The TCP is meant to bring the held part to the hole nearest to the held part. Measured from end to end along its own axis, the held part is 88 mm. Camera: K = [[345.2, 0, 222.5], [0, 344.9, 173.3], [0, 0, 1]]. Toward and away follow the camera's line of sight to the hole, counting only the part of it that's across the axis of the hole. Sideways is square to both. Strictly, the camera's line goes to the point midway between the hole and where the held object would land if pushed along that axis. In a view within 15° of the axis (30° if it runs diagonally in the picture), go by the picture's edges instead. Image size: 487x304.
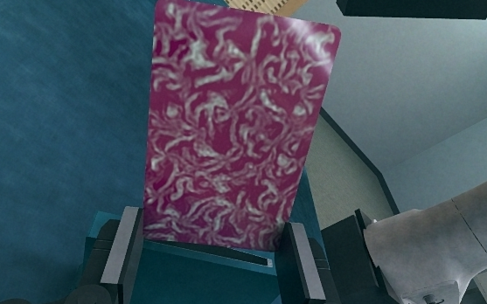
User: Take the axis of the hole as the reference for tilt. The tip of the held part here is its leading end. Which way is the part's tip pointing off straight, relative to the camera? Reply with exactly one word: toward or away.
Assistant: toward
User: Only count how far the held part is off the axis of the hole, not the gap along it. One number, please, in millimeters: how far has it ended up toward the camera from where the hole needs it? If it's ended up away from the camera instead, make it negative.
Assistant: +8.3 mm
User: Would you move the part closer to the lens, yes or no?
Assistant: No
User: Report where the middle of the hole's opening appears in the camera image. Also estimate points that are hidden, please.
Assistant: (204, 247)
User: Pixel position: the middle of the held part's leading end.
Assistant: (211, 245)
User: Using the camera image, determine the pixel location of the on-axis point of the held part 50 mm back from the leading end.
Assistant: (231, 130)
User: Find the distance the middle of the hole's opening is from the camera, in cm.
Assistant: 16.1 cm
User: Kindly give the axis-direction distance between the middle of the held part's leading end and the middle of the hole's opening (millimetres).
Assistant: 14.4 mm
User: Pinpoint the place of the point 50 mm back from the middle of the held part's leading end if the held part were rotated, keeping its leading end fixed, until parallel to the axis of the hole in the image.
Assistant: (259, 158)
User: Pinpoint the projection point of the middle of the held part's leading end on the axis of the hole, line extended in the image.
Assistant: (214, 229)
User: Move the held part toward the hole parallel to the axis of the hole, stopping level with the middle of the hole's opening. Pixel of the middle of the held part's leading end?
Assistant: (201, 263)
